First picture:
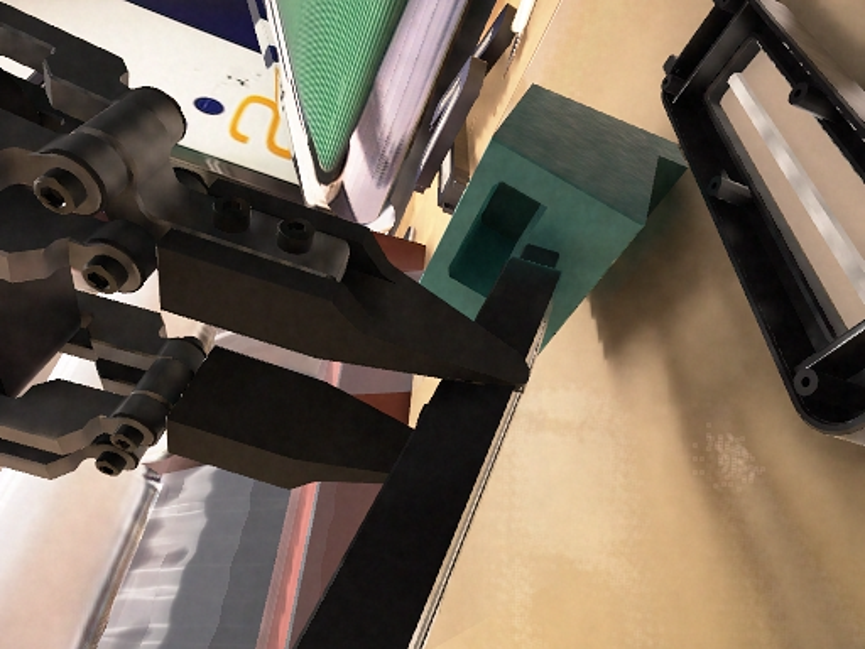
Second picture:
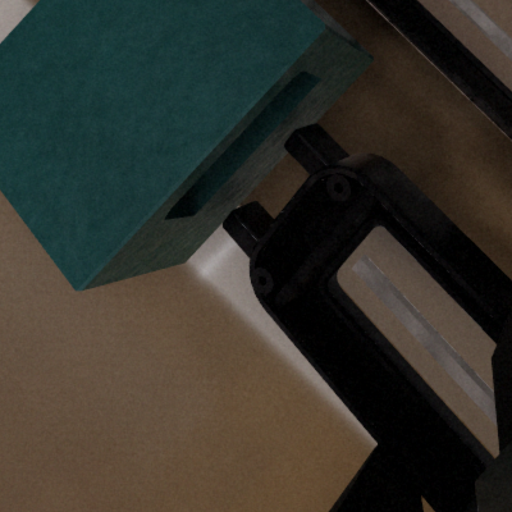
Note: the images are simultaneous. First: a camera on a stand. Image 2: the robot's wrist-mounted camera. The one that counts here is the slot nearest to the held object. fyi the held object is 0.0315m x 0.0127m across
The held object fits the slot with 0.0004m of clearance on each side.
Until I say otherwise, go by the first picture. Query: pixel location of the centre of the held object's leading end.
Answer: (533, 287)

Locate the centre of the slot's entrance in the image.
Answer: (492, 243)

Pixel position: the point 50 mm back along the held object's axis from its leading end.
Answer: (467, 429)

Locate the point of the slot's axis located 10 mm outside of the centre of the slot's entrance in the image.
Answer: (480, 264)

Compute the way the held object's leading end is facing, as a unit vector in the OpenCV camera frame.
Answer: [0.37, -0.58, 0.73]

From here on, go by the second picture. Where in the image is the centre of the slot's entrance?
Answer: (244, 146)

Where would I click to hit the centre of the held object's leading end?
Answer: (268, 173)

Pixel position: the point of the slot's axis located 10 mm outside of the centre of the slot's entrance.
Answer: (285, 191)

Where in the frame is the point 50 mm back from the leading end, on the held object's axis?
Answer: (482, 405)

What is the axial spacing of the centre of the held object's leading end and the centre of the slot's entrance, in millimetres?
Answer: 2.6 mm

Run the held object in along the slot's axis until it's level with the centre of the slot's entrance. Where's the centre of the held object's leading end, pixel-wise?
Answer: (258, 162)

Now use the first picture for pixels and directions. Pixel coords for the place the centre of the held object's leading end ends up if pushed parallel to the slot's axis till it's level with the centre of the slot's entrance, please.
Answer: (535, 281)

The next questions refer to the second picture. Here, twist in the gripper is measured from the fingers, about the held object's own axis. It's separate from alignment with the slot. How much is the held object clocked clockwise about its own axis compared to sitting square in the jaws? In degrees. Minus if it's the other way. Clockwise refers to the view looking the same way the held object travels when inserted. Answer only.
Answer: -11

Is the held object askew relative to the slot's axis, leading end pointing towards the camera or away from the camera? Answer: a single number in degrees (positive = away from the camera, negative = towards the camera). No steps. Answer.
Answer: 1

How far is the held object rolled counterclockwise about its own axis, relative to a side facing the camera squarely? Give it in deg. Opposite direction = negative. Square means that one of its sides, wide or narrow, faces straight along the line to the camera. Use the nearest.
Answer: 30

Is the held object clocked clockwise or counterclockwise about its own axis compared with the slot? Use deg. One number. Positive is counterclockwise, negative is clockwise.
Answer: 17

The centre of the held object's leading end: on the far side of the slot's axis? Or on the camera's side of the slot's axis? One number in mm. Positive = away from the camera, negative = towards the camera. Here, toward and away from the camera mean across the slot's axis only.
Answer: 14.8

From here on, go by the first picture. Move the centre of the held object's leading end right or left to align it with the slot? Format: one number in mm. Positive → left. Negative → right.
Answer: 13.9

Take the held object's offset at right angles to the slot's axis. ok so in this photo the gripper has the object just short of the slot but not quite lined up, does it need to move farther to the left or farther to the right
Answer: farther to the left

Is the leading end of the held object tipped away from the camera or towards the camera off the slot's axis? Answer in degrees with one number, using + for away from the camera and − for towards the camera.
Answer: 1
